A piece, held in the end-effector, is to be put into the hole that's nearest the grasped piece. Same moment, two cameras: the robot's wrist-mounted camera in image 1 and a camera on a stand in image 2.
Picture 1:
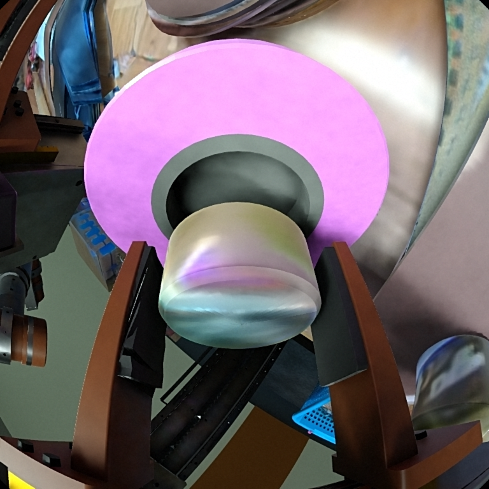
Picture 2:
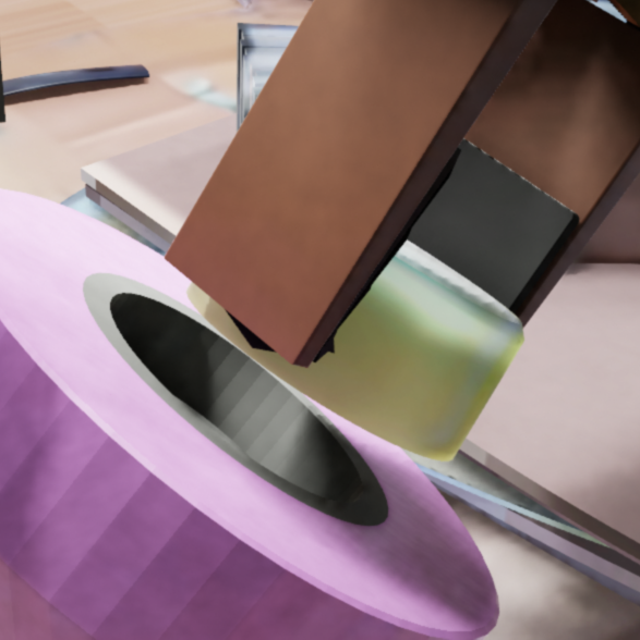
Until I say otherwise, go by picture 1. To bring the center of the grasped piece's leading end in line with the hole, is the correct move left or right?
right
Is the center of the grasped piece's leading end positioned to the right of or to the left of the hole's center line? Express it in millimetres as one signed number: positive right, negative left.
-1
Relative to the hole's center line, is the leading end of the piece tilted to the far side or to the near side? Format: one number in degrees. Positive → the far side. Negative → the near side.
7
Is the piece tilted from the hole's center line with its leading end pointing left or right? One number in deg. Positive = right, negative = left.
0
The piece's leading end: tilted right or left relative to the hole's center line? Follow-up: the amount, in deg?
0 deg
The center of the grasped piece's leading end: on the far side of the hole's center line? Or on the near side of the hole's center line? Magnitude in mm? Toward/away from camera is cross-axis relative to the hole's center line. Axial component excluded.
9 mm to the far side
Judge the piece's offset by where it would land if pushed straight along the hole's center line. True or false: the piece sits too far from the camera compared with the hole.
True
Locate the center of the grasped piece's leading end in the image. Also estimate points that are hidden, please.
(238, 261)
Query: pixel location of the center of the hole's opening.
(238, 216)
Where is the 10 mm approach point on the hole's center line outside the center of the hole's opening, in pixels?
(239, 240)
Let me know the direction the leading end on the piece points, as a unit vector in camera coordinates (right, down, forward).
[-0.04, -0.72, 0.69]
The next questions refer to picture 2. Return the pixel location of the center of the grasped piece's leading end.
(320, 370)
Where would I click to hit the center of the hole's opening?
(238, 394)
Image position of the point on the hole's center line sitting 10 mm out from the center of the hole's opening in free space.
(276, 346)
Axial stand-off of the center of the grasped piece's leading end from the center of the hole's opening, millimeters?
12 mm
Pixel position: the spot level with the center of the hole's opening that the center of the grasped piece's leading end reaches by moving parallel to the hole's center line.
(272, 430)
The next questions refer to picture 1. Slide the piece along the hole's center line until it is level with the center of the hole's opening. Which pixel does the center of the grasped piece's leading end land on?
(237, 233)
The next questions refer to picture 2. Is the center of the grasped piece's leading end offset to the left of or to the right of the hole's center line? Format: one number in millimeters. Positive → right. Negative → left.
8
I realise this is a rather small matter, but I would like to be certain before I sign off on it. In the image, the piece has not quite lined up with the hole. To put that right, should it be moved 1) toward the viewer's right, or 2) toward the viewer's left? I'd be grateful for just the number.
2
